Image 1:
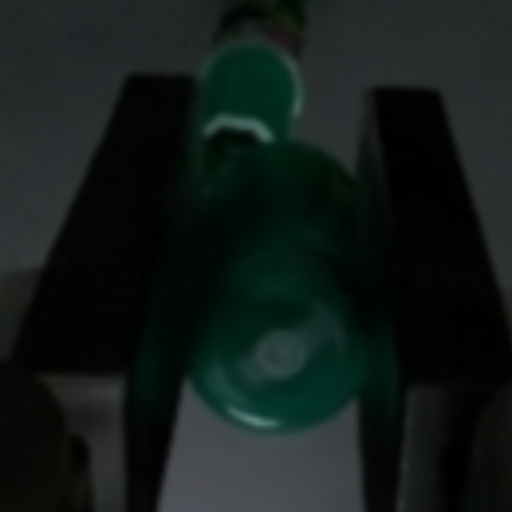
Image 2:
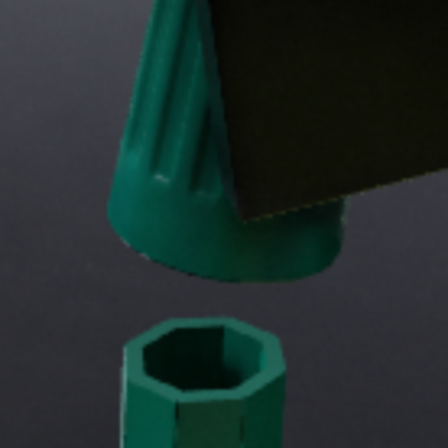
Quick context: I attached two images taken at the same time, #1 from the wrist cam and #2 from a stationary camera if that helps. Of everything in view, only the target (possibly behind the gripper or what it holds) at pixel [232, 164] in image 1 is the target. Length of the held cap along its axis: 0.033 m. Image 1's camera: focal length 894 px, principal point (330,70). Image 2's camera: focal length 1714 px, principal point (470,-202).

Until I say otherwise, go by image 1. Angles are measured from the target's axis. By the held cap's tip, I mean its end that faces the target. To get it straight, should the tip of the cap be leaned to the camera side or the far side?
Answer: Lean it 8° to the camera side.
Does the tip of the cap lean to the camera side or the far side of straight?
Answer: It leans to the far side, by 8°.
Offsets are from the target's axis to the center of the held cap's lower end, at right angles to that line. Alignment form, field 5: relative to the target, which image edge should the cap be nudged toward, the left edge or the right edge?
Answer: Left edge
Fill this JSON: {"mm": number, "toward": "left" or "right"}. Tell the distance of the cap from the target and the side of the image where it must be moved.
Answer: {"mm": 6.6, "toward": "left"}
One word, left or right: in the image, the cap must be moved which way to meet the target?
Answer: left
